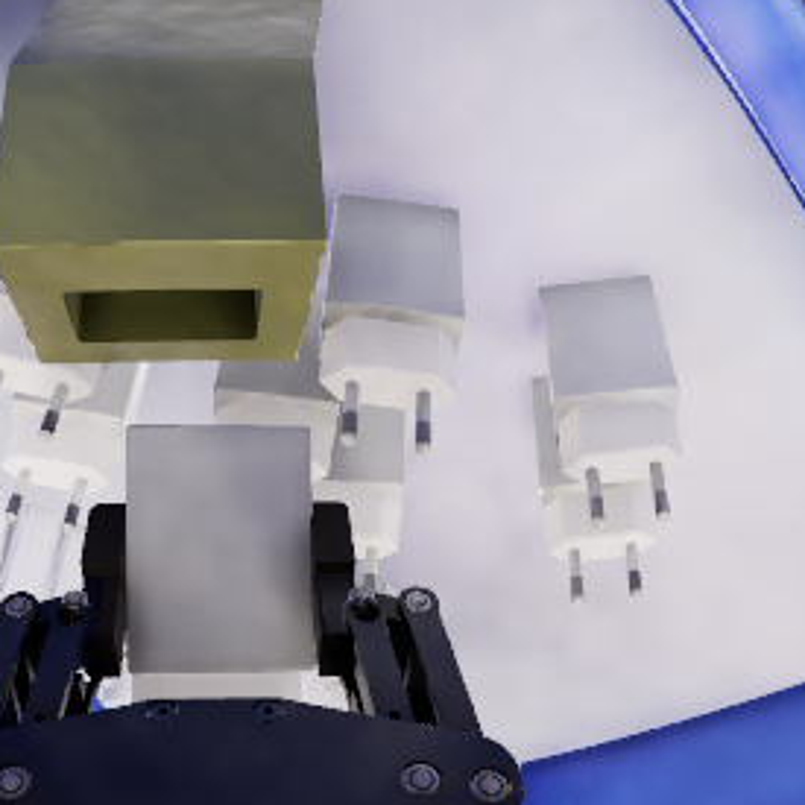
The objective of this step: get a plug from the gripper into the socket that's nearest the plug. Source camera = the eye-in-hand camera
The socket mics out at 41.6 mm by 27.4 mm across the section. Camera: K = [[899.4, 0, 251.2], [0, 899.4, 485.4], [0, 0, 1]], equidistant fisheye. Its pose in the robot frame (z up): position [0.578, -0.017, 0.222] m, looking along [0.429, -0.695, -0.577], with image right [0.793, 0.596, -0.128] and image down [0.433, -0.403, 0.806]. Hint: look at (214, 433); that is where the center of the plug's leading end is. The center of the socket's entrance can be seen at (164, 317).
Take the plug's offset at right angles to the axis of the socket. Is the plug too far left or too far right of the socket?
right
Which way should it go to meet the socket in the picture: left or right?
Left
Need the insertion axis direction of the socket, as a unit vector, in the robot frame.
[-0.34, 0.21, -0.92]
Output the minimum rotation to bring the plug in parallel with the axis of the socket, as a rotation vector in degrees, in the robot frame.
[-6, -4, 1]
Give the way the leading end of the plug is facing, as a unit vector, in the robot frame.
[-0.39, 0.31, -0.86]
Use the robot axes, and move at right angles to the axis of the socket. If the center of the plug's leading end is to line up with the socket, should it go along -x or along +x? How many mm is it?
-x, 8.4 mm
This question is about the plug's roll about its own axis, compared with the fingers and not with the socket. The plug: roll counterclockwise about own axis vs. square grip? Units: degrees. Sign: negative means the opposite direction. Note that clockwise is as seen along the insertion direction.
-8
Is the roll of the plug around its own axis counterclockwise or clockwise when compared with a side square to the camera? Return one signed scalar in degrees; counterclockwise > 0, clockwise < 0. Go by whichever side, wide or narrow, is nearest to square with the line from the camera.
-6
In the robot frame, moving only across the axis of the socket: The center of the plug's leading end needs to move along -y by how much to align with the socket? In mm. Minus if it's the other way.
6.3
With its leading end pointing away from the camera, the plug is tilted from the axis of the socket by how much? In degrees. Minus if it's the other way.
-7
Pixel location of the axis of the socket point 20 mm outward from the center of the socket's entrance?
(163, 403)
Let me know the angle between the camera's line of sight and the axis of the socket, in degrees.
66°
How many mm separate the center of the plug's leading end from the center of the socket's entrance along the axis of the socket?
26.9 mm
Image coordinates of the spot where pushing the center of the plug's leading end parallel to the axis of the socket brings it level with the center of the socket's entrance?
(212, 315)
